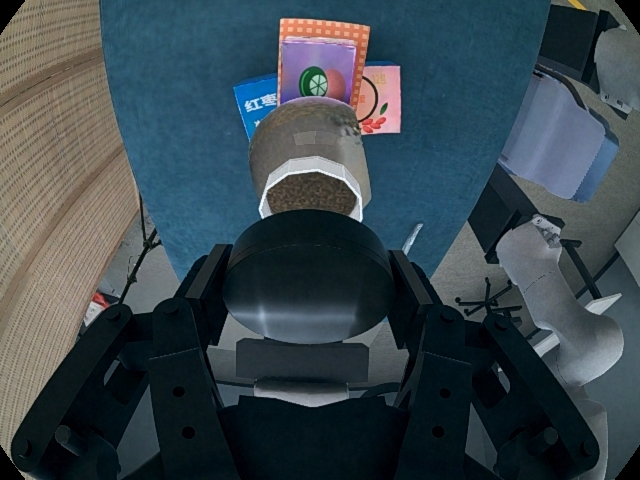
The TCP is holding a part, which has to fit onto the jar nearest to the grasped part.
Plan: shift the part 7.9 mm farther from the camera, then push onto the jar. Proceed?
No. Tilt the part's back end 4° farther from the camera, pivoting on its leading end. Then make that move, and push it straight on.
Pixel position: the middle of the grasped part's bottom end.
[308, 273]
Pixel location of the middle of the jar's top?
[311, 214]
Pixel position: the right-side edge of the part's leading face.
[385, 273]
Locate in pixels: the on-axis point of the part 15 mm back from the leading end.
[308, 303]
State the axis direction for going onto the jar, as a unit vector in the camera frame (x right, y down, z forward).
[-0.01, -0.72, 0.69]
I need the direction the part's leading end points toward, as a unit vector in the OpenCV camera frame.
[-0.02, -0.67, 0.74]
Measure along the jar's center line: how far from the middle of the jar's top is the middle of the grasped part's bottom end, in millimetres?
46.1 mm
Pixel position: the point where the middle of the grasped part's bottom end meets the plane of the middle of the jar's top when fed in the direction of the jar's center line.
[311, 203]
